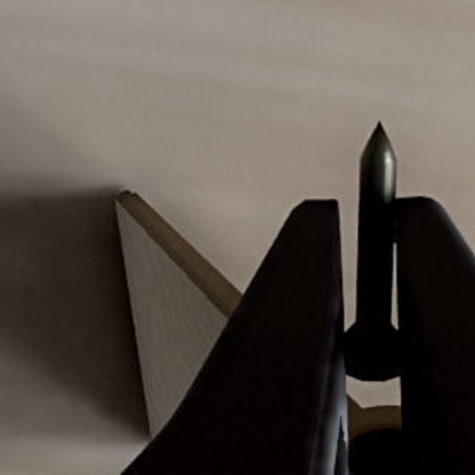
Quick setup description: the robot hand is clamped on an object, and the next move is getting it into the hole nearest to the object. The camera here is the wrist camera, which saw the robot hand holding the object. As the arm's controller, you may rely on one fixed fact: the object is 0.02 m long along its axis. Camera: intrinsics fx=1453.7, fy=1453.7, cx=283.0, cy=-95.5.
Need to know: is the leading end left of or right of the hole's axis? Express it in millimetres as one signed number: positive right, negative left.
-0.2

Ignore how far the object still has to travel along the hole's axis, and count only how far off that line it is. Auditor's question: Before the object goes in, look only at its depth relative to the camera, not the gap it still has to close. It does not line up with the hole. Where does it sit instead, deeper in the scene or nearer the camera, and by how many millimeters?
Nearer the camera, 1.8 mm

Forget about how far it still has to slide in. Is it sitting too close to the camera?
Yes

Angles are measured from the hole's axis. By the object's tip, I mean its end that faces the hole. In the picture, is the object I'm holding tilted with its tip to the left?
Yes

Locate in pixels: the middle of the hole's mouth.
(383, 453)

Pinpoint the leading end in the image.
(372, 358)

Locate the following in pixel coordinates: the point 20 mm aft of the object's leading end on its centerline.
(379, 120)

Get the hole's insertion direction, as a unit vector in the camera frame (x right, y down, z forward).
[0.10, 0.95, 0.28]

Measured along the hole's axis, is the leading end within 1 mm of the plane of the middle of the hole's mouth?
no

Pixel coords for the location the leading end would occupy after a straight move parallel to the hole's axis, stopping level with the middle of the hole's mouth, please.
(383, 468)

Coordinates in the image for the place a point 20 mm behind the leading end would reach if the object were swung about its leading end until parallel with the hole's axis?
(348, 119)
